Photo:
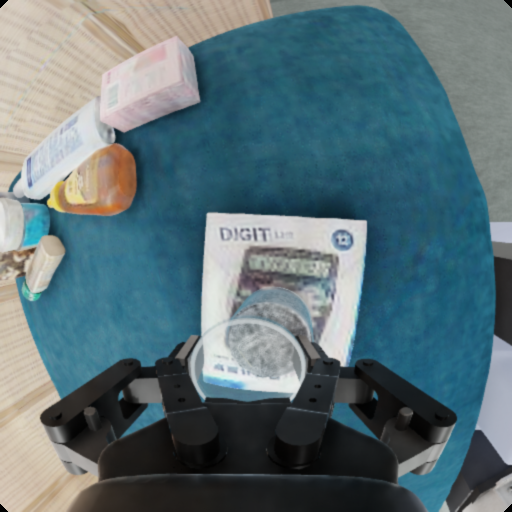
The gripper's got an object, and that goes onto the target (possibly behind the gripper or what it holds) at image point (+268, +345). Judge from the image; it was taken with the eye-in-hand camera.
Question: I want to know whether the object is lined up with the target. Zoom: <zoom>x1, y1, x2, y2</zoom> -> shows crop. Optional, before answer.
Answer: <zoom>150, 250, 340, 440</zoom>
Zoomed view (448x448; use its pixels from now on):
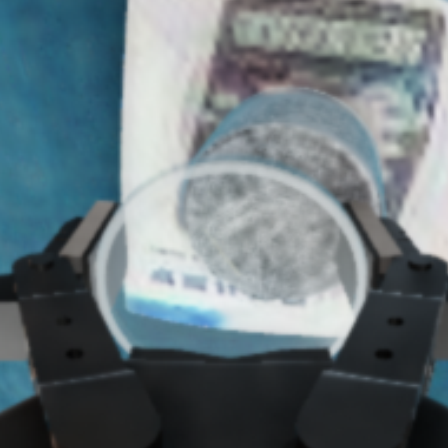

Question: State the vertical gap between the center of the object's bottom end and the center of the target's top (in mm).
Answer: 28.8

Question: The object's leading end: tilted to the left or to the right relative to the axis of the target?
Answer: Left

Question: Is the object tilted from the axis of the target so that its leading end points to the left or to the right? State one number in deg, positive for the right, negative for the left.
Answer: -9

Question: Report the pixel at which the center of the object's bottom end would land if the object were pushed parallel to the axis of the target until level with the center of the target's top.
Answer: (252, 221)

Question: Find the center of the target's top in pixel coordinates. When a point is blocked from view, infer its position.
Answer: (278, 224)

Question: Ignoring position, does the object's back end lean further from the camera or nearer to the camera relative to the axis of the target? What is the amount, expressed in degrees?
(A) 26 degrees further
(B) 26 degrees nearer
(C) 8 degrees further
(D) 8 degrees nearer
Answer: D

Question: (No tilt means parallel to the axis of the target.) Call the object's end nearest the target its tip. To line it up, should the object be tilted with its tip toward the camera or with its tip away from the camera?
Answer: Tilt it 8° with its tip toward the camera.

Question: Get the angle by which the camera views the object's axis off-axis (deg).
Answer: 27

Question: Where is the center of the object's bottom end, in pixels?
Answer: (231, 277)

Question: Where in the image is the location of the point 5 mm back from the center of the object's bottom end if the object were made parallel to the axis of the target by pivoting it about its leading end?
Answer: (226, 288)

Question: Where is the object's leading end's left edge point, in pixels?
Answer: (104, 240)

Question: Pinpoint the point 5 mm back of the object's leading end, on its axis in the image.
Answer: (231, 287)

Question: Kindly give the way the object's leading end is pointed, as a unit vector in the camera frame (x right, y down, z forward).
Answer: [-0.02, -0.02, 1.00]

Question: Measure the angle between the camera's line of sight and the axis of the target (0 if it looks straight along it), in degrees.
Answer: 28

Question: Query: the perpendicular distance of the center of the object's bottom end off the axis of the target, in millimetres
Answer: 7.0
